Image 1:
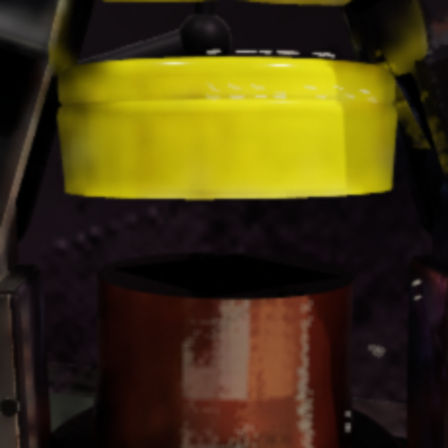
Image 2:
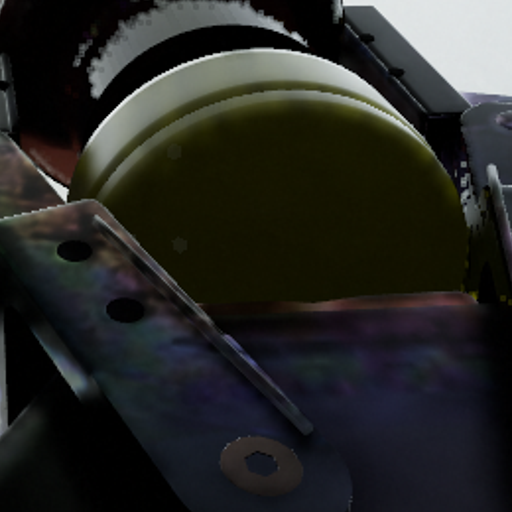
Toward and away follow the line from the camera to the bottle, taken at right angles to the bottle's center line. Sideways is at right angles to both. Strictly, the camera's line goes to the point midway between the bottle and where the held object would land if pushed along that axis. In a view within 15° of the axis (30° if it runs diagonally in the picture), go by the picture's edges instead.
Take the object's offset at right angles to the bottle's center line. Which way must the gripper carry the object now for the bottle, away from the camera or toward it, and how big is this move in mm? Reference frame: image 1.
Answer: Away from the camera, 2 mm.
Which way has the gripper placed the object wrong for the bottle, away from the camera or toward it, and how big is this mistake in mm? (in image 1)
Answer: Toward the camera, 2 mm.
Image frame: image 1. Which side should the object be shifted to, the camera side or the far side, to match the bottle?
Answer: The far side, 2 mm.
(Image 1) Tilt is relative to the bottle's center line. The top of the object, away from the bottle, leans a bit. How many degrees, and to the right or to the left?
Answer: 2° to the left
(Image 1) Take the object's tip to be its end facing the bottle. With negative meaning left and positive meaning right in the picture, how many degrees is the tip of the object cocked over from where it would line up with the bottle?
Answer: 2°
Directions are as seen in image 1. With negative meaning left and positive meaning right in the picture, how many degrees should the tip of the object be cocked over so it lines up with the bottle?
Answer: -2°
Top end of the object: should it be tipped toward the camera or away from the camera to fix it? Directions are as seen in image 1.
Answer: toward
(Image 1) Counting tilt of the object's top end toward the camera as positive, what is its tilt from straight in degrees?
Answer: -2°
